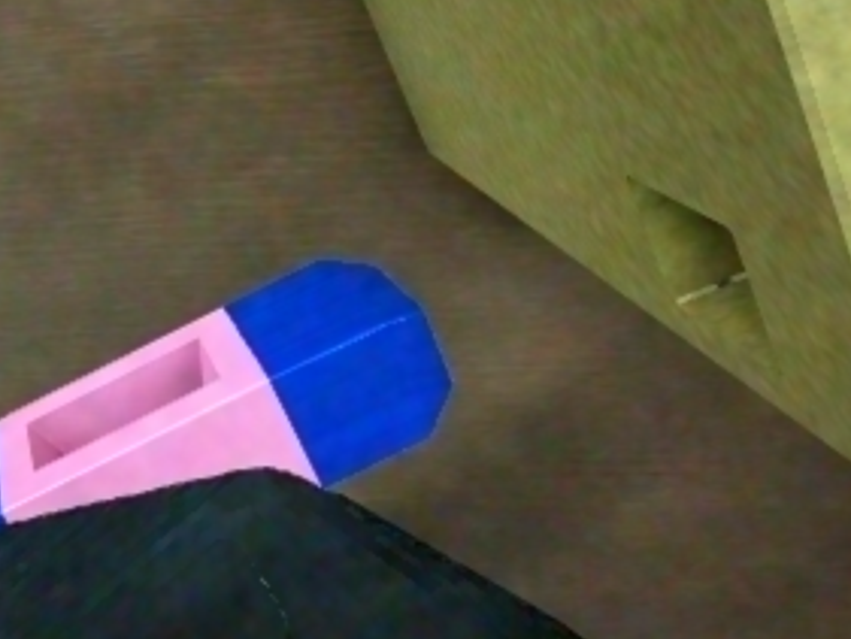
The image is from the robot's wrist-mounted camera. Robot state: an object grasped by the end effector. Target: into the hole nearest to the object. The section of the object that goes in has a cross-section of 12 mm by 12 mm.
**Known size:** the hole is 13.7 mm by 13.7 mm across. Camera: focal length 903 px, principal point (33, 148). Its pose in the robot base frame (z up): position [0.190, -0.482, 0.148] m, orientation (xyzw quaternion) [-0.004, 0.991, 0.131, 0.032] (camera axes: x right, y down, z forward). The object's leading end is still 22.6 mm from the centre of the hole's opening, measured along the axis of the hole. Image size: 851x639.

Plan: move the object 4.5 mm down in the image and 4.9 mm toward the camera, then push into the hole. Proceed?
Not yet. That move goes the wrong way. Swing the object's tail end 4° up in the image and 6° away from the camera, pivoting on its leading end. Turn it 7° counterclockwise, as seen from its tail end. Move the object 4.5 mm down in the image and 4.9 mm away from the camera. Then slide it straight in.
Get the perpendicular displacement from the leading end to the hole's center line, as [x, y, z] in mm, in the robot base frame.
[-3.0, 5.7, -1.7]
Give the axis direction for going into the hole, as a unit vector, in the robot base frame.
[-0.89, -0.46, 0.00]
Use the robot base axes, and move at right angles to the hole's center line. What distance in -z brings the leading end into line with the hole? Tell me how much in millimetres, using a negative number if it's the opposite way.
1.7
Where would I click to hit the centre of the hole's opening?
(699, 269)
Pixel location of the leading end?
(414, 322)
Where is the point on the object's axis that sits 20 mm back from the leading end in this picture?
(201, 428)
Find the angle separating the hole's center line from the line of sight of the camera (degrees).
70
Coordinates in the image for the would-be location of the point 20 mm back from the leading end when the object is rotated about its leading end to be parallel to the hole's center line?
(196, 413)
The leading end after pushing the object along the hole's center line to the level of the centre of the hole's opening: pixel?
(687, 210)
